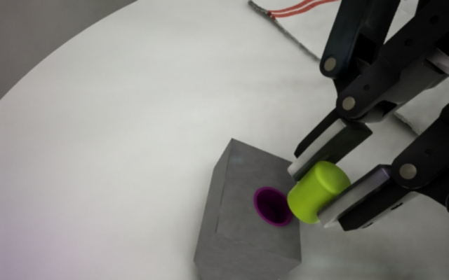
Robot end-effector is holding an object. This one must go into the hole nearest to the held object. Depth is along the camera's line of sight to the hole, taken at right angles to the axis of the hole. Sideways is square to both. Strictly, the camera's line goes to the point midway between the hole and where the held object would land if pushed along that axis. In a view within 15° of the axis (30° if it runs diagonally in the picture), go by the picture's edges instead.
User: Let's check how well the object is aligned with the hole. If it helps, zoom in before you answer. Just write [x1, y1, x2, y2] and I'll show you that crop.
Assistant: [220, 150, 350, 280]
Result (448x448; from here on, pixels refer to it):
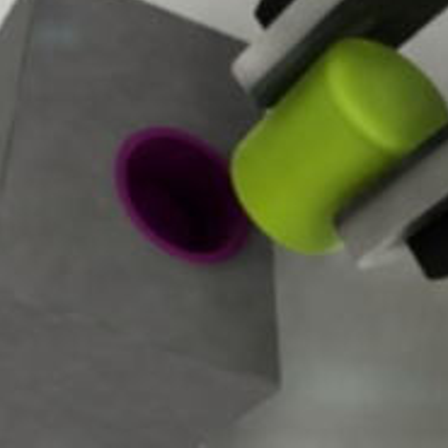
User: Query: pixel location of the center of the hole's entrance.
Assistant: [183, 192]
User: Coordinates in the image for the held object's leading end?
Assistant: [289, 193]
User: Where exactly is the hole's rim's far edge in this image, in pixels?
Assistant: [217, 161]
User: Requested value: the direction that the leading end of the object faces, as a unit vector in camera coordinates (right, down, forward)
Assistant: [-0.39, 0.66, 0.65]
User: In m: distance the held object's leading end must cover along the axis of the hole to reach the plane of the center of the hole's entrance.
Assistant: 0.020 m
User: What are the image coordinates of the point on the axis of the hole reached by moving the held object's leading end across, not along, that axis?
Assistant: [248, 124]
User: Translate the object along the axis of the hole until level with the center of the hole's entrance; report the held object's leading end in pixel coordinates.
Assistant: [219, 258]
